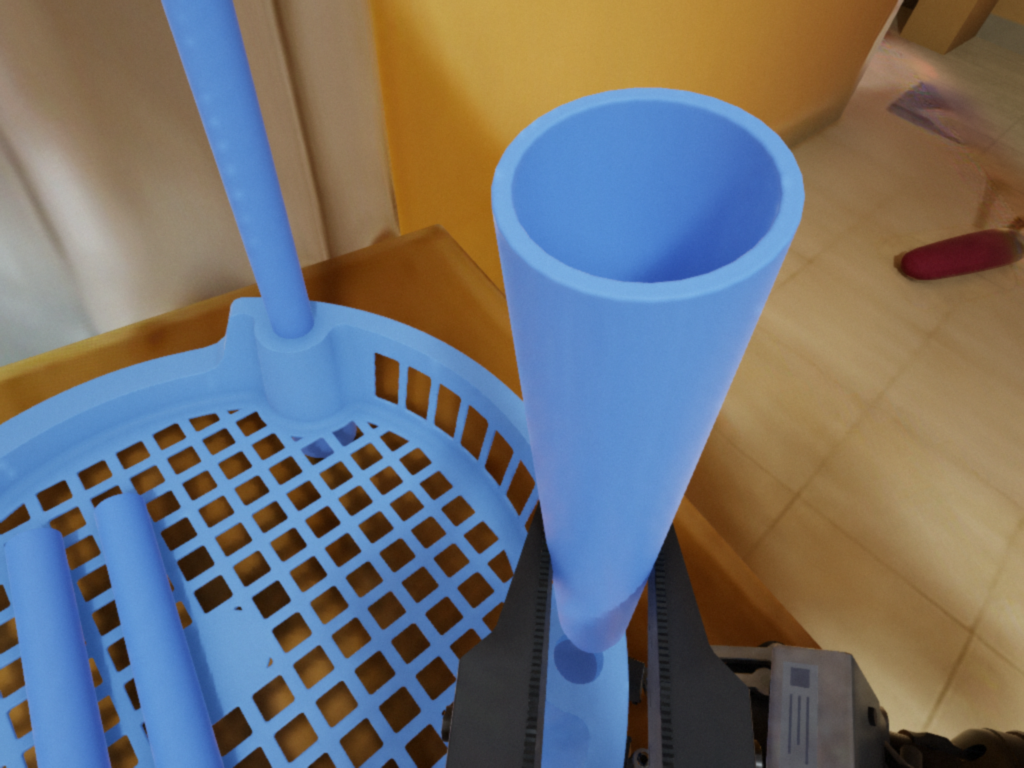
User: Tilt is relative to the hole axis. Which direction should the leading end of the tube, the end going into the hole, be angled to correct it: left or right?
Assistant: left

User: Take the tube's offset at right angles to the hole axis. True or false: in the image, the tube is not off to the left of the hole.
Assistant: False

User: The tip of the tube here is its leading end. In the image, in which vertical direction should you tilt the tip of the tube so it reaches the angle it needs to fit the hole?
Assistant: Down

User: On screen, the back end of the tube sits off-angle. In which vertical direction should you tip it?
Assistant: Up

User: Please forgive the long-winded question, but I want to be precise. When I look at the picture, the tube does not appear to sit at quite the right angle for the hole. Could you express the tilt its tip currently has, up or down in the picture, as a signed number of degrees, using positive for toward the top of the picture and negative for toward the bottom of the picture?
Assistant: +7°

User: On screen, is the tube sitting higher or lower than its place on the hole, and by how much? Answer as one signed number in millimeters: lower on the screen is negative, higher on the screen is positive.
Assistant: +2.2 mm
